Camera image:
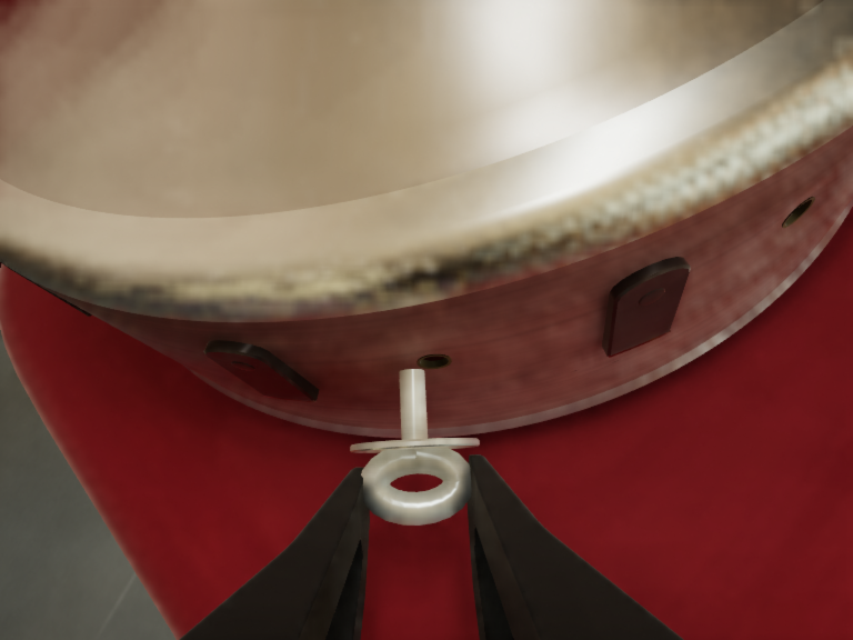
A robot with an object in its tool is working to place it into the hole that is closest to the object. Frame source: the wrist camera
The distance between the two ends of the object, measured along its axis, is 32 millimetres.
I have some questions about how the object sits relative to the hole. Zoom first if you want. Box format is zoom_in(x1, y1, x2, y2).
zoom_in(310, 300, 530, 520)
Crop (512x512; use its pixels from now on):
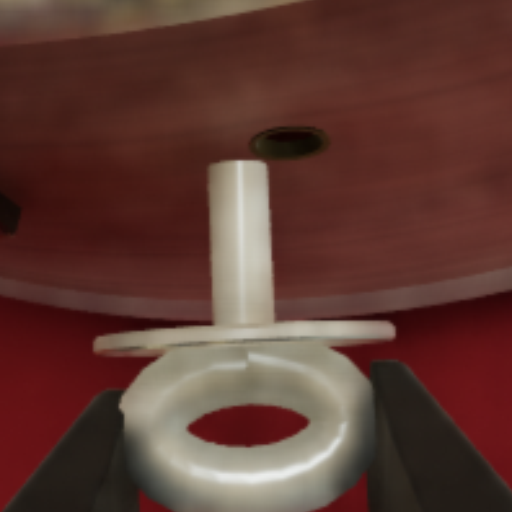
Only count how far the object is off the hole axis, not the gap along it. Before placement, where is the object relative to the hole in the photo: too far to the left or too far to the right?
It's too far to the left.
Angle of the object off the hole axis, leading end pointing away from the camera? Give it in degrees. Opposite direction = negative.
-11.8
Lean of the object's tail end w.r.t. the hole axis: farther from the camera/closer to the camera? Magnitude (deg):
farther, 11.8 degrees
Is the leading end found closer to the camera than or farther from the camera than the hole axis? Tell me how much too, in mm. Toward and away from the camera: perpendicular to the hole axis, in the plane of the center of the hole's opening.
closer, 2 mm
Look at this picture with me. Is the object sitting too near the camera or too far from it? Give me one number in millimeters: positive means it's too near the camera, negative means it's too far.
+2 mm
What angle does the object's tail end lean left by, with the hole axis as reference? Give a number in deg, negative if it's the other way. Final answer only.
0.6
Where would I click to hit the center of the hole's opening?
[289, 145]
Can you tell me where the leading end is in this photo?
[237, 165]
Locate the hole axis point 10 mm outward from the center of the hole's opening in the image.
[296, 244]
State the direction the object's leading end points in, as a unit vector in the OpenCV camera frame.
[-0.05, -0.96, 0.27]
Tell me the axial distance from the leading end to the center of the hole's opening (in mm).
3 mm
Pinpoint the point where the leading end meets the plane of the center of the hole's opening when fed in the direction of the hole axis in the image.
[236, 139]
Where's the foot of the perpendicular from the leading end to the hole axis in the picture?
[291, 172]
